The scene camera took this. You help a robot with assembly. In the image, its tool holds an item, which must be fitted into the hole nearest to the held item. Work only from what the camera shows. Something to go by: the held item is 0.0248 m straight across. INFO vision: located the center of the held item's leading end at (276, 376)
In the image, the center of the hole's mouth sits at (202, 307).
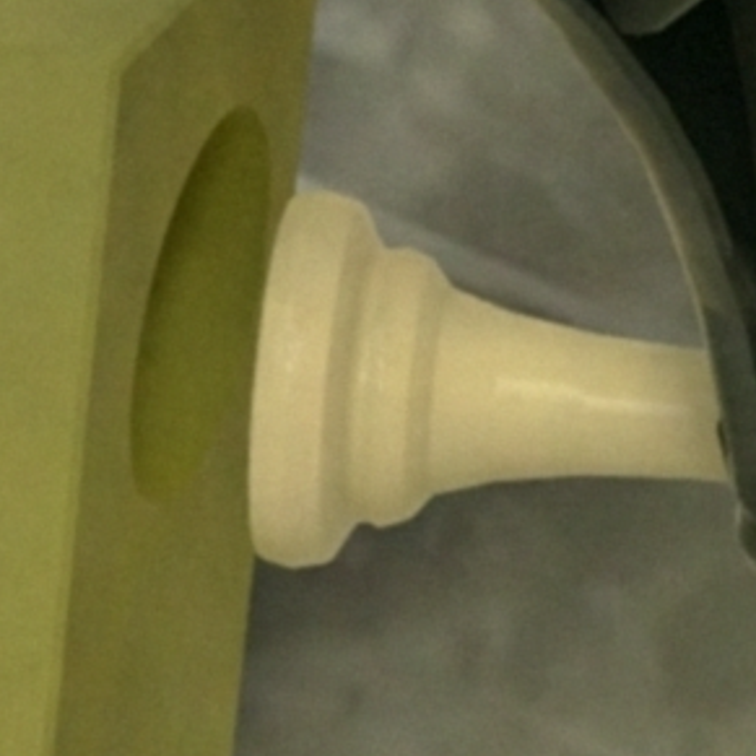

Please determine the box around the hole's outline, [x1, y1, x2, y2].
[130, 105, 269, 508]

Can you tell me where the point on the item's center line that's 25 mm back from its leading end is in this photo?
(654, 410)

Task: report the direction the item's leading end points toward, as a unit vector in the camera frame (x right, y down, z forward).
[-1.00, -0.09, 0.00]

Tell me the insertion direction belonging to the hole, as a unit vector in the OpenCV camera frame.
[-0.97, -0.21, 0.13]

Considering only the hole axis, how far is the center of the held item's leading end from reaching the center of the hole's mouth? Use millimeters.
6.3 mm

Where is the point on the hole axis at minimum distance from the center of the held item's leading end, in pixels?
(293, 327)

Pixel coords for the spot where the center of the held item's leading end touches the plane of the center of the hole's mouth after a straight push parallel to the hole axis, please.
(184, 355)

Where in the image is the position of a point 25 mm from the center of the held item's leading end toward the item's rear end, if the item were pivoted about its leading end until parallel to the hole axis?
(641, 459)

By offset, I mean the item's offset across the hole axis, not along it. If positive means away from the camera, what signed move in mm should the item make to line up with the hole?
+1.5 mm

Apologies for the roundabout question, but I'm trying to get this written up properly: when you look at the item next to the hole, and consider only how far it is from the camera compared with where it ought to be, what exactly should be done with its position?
Move it farther from the camera

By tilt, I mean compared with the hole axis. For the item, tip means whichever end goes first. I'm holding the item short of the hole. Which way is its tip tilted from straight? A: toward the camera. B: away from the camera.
A

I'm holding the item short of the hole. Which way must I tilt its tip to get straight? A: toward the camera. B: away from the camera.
B

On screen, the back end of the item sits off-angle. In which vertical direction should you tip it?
Down

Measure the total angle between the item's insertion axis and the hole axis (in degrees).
10 degrees
